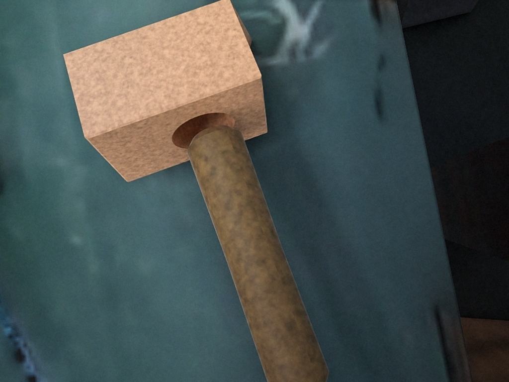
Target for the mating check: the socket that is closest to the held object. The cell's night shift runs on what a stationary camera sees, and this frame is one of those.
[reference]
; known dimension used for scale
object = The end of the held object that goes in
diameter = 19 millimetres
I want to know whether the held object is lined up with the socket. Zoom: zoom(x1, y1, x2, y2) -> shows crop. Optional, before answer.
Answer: zoom(60, 40, 370, 350)
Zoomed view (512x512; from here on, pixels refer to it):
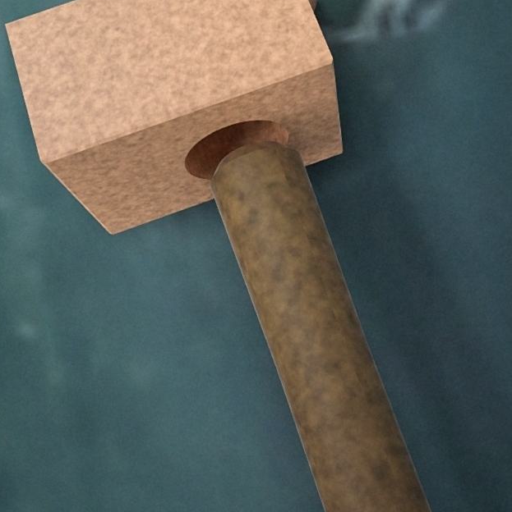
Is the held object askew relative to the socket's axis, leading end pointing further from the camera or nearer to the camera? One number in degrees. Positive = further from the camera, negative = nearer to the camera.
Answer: -1
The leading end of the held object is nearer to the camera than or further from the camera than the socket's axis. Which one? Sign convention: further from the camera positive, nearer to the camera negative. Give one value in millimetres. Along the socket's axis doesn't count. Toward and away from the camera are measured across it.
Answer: -0.3
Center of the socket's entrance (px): (237, 151)
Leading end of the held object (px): (251, 159)
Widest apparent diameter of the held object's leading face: 82 px
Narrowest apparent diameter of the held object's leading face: 36 px
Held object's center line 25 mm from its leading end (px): (292, 271)
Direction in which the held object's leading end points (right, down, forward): [-0.34, -0.89, 0.31]
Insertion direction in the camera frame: [-0.33, -0.88, 0.33]
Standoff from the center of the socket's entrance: 3.0 mm
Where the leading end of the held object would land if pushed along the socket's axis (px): (246, 147)
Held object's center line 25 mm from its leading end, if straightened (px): (291, 271)
